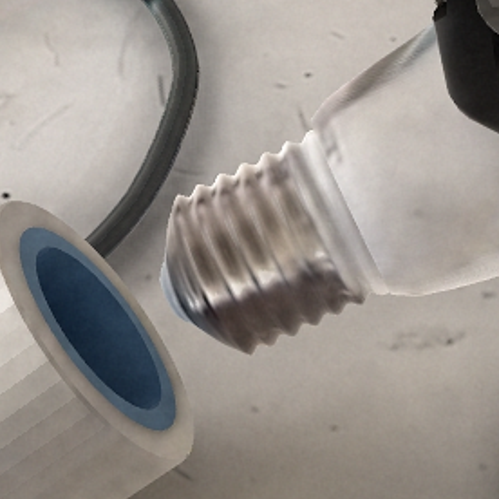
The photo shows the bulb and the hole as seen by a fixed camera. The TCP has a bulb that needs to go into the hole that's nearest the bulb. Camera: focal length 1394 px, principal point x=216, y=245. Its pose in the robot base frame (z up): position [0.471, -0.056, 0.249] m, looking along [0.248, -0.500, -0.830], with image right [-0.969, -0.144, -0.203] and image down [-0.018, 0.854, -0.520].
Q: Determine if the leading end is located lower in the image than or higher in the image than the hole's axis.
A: Lower

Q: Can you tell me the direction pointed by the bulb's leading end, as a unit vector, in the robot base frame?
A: [0.89, 0.43, -0.13]

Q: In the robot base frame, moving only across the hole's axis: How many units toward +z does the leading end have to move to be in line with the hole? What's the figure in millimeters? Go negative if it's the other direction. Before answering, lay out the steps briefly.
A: Move toward the bottom of the picture ≈ -2.4 mm, along [-0.58, 0.62, -0.54]
Move away from the viewer ≈ -7.0 mm, along [0.06, -0.62, -0.78]
z: -2.4 × -0.54 + -7.0 × -0.78 = 6.8 mm
Answer: +6.8

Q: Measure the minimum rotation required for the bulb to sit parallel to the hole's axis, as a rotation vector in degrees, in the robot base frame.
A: [-4, 10, 4]

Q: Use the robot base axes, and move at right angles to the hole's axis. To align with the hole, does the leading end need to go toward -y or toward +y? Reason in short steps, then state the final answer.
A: Move toward the bottom of the picture ≈ -2.4 mm, along [-0.58, 0.62, -0.54]
Move away from the viewer ≈ -7.0 mm, along [0.06, -0.62, -0.78]
y: -2.4 × 0.62 + -7.0 × -0.62 = 2.9 mm
Answer: +y

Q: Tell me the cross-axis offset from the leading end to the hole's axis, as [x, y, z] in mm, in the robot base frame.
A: [0.9, 2.9, 6.8]

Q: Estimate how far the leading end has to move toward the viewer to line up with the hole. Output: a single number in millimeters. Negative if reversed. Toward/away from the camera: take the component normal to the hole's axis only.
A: +7.0

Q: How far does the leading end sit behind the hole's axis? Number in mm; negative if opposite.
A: +7.0

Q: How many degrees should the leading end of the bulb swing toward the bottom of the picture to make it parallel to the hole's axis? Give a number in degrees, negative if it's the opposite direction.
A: +10

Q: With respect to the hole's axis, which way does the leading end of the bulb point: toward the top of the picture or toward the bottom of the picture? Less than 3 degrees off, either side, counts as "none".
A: Up

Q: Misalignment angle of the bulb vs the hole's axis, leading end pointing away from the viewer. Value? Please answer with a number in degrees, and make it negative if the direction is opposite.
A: -7

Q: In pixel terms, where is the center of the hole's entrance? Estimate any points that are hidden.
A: x=100, y=327

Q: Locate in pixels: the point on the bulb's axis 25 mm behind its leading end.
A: x=313, y=229

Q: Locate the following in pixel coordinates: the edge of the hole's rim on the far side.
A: x=125, y=310

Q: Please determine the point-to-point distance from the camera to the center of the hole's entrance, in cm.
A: 21.5 cm

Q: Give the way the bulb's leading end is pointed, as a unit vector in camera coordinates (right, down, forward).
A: [-0.90, 0.42, 0.11]

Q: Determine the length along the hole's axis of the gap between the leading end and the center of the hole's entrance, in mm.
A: 9.7

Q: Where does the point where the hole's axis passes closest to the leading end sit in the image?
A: x=149, y=291

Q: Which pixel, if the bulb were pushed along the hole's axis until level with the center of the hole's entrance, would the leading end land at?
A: x=121, y=331
